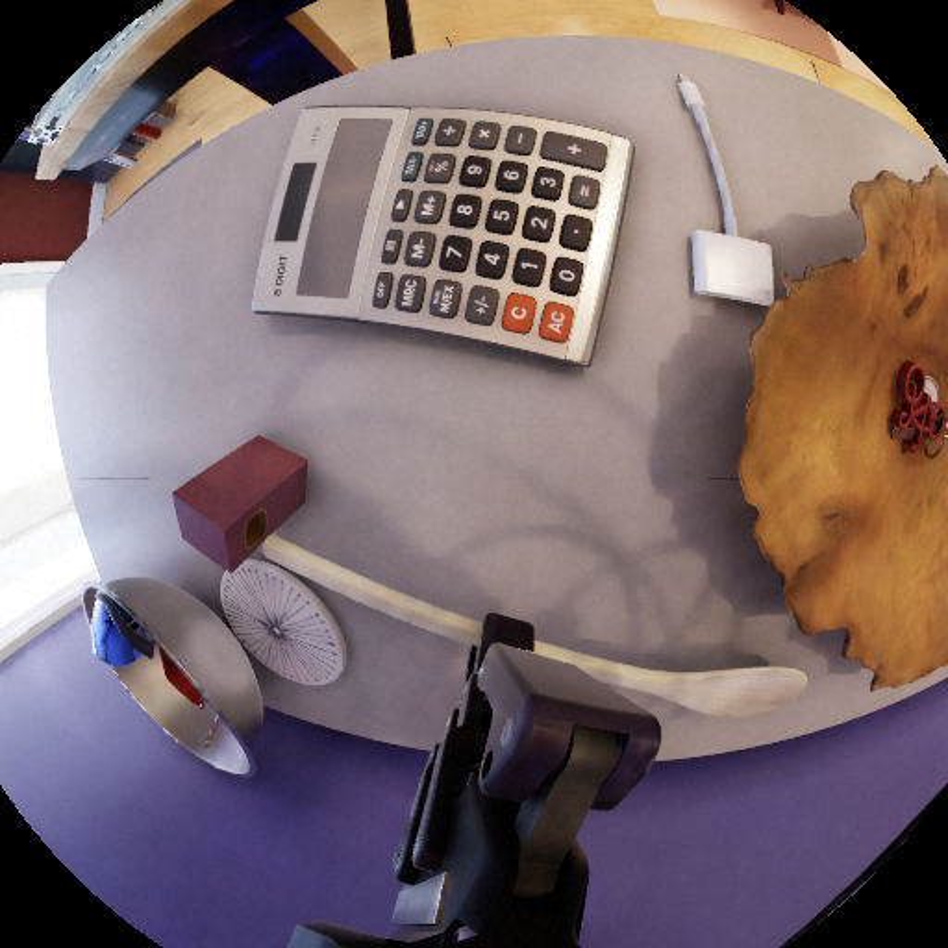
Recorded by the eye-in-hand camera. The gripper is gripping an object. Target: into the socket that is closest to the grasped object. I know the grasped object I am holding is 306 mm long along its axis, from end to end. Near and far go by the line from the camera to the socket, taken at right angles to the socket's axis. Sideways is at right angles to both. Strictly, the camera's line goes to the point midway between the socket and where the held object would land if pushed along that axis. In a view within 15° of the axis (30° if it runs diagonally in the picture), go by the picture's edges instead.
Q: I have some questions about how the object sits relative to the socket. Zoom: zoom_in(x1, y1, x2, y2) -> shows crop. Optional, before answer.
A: zoom_in(170, 450, 360, 640)
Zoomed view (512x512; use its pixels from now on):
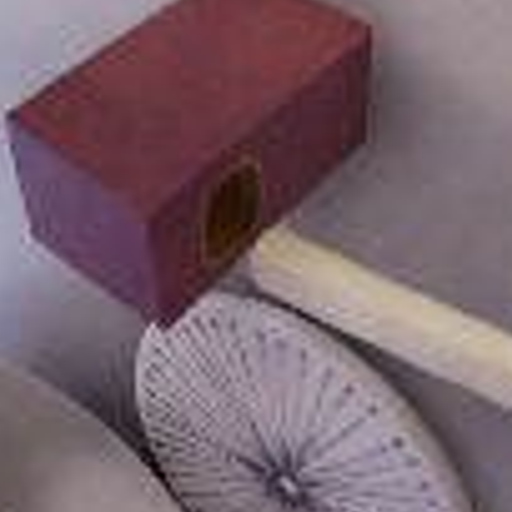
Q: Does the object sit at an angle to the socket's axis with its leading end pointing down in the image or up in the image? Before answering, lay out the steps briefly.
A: Leading end at [262, 254]
30 mm back along its center line: [417, 324]
If it were straight, that would be at [409, 339]
The difference has a component of 16.0 px up in the image
At about 6.09 px/mm, that's 16.0 / 6.09 = 2.6 mm
Its tail end leans asin(2.6 / 30) = 5° that way, so its leading end points down in the image
So: Down
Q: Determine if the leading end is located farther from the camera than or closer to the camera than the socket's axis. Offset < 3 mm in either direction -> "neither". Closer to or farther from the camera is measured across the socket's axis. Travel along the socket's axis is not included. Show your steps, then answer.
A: Leading end at [262, 254], socket at [232, 212]
Gap along the axis ≈ 6.6 mm
Pushed straight in, it lands at [233, 236]
Its miss has a component of 12.6 px farther from the camera
Scale that way ≈ 2.76 px/mm
Offset = 12.6 / 2.76 = 4.6 mm
So: Farther
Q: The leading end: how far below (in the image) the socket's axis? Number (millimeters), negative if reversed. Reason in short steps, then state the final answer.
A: Leading end at [262, 254], socket at [232, 212]
Gap along the axis ≈ 6.6 mm
Pushed straight in, it lands at [233, 236]
Its miss has a component of 20.3 px down in the image
Scale that way ≈ 5.82 px/mm
Offset = 20.3 / 5.82 = 3.5 mm
So: 3.5
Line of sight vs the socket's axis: 62°
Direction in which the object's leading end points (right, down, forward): [-0.94, -0.33, 0.01]
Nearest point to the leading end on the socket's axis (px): [262, 230]
